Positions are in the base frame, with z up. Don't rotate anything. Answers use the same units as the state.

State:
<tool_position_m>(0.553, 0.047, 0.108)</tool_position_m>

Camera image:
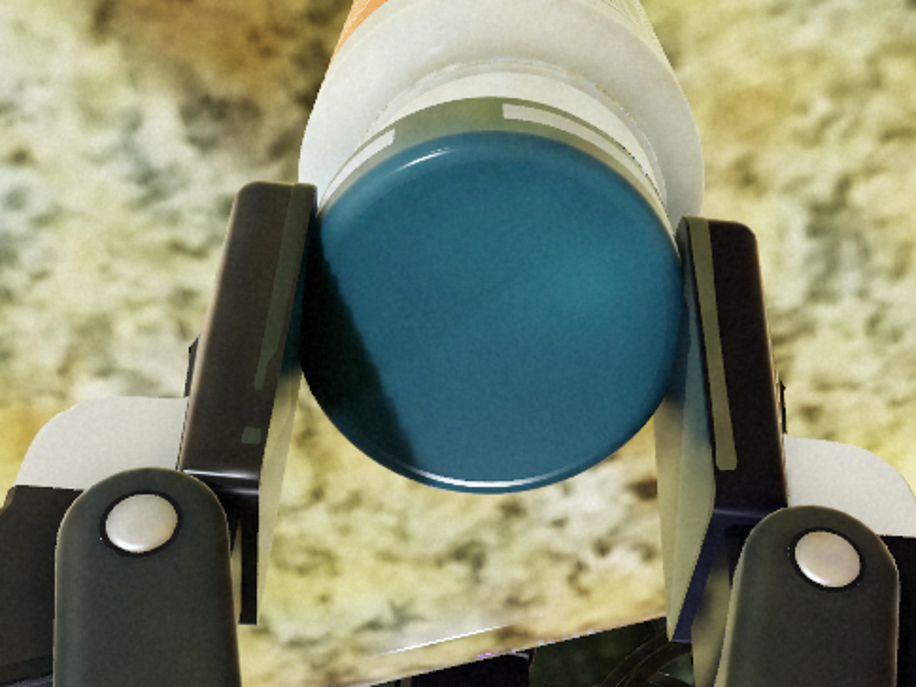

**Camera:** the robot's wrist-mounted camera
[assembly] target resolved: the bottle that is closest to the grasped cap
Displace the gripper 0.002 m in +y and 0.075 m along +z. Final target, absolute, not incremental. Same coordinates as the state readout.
(0.553, 0.049, 0.183)
